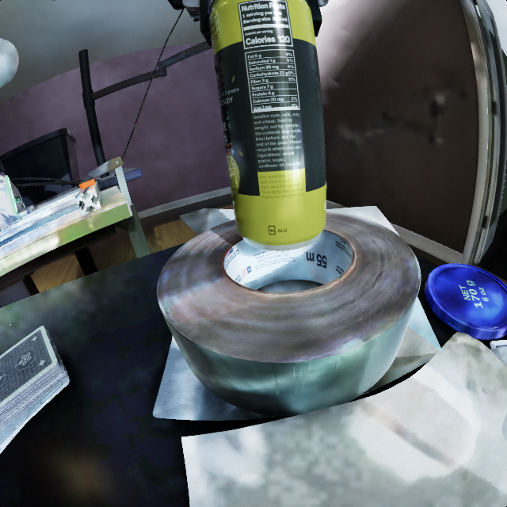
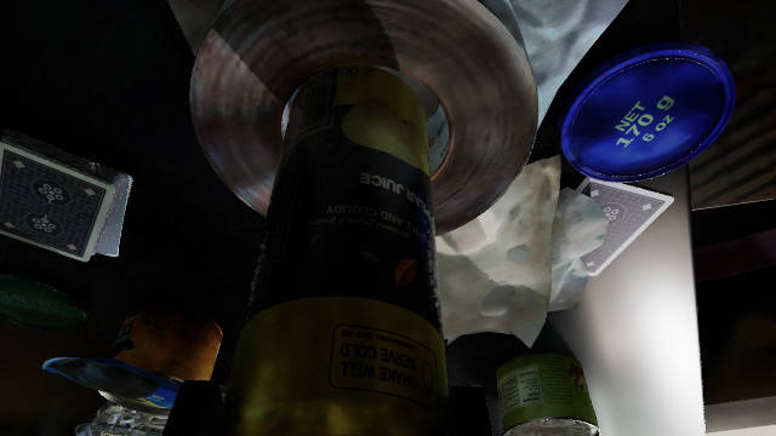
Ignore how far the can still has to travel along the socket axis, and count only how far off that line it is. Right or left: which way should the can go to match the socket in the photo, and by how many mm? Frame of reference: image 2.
Right, 3.8 mm
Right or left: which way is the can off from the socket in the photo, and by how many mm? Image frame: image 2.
Left, 3.8 mm
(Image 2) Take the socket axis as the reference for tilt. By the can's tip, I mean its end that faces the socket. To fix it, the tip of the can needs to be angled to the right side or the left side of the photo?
It needs to be angled to the right side.
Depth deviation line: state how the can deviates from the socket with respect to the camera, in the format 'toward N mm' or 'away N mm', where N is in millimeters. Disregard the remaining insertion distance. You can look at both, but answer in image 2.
toward 16.4 mm
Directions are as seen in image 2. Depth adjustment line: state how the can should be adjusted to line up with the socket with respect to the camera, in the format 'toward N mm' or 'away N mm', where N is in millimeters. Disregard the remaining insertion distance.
away 16.4 mm
